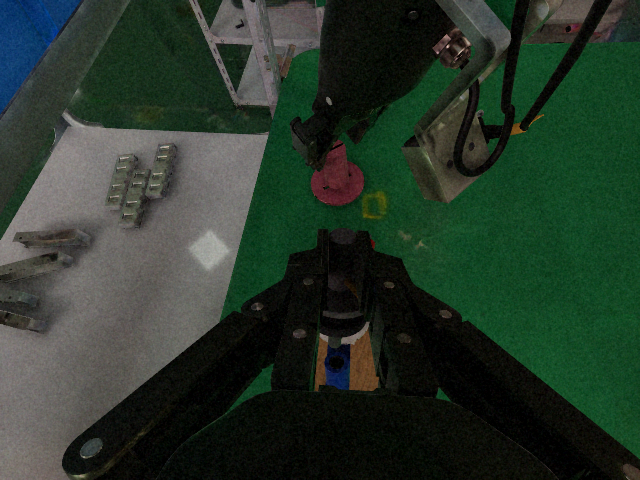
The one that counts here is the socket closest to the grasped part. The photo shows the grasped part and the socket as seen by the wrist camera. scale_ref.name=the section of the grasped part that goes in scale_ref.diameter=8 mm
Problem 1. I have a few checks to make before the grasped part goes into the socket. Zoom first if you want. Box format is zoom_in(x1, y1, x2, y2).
zoom_in(280, 300, 410, 430)
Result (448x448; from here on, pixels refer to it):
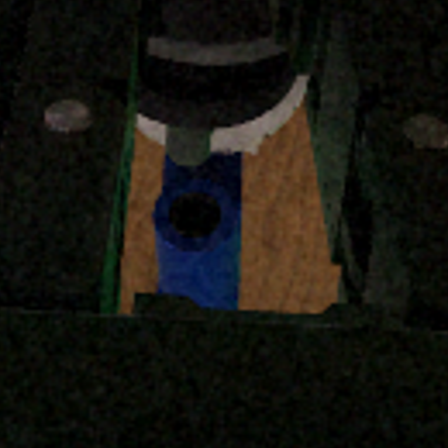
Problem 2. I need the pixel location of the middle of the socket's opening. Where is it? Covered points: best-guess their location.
(195, 214)
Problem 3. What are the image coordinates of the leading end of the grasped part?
(187, 150)
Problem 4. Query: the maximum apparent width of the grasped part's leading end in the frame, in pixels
45 px
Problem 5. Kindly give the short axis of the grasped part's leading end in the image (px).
37 px
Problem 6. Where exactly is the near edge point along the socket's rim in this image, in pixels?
(196, 234)
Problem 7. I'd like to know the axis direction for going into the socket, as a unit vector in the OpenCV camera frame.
[0.07, 0.79, 0.60]
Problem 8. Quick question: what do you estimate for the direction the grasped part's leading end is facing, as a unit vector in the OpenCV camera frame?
[-0.03, 0.83, 0.55]
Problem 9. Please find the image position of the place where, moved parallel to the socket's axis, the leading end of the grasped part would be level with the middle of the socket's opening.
(194, 253)
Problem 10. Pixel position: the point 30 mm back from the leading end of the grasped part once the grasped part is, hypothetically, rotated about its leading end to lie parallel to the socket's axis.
(179, 38)
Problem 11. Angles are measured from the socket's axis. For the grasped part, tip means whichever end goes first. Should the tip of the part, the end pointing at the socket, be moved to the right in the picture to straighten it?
Yes
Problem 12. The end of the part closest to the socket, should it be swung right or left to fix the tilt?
It should be swung right.
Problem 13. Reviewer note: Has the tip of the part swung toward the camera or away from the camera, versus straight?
The tip has swung 4° toward the camera.
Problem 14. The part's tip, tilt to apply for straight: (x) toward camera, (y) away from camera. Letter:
y
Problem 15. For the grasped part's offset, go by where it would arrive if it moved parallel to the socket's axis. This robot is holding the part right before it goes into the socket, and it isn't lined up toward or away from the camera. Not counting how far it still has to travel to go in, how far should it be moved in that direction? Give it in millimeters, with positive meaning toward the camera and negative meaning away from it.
-8.4 mm
